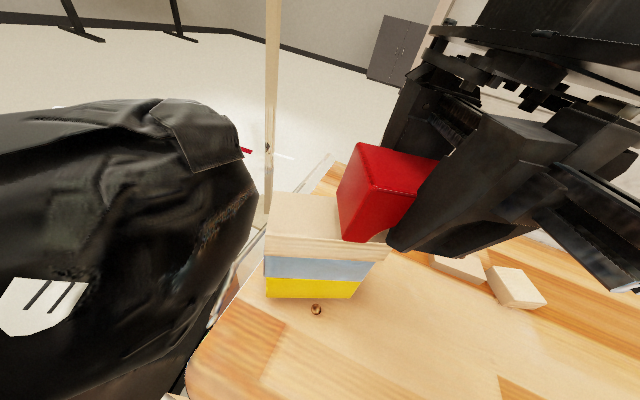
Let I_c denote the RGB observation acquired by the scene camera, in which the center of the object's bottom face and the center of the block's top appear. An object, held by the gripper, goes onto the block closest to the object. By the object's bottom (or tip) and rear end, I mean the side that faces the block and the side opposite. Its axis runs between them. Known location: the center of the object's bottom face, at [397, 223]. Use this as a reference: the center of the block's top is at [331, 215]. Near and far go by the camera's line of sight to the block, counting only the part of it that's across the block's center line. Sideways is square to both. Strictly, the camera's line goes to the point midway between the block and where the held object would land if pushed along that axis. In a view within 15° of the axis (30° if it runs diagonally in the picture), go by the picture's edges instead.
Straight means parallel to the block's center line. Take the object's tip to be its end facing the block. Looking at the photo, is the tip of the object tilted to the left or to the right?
To the left.

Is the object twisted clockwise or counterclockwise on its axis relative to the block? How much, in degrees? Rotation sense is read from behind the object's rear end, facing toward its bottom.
1° clockwise

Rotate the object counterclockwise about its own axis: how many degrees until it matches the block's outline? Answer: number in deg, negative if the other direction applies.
+1

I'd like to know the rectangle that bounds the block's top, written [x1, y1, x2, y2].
[264, 189, 396, 244]

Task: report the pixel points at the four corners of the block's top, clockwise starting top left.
[272, 189], [379, 201], [396, 244], [264, 234]

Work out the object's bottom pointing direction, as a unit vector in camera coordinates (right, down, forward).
[-0.25, 0.71, 0.66]

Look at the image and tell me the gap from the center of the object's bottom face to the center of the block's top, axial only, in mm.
5.1

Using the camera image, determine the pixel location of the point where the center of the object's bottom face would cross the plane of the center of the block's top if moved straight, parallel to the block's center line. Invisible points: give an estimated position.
[392, 230]

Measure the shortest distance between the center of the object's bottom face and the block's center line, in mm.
31.6
